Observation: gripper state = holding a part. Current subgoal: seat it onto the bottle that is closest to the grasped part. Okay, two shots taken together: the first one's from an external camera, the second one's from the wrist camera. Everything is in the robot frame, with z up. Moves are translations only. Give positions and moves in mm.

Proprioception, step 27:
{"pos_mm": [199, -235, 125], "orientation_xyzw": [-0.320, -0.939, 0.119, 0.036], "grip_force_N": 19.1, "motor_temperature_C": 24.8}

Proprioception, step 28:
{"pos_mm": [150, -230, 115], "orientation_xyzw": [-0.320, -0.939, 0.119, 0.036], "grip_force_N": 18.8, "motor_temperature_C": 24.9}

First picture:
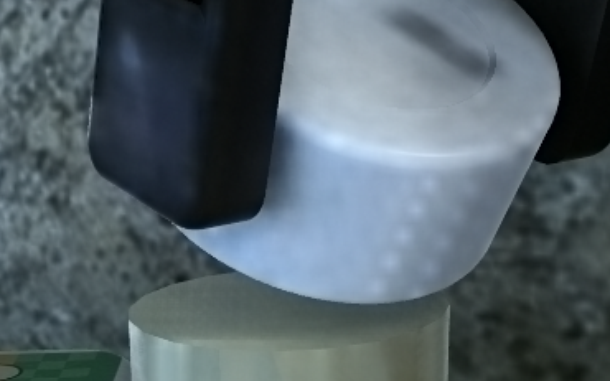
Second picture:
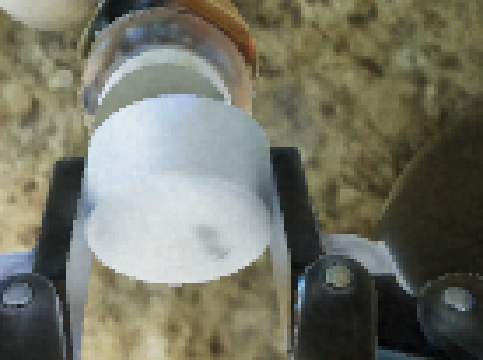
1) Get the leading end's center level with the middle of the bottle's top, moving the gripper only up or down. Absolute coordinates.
[150, -230, 100]
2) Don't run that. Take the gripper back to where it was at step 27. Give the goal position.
[199, -235, 125]
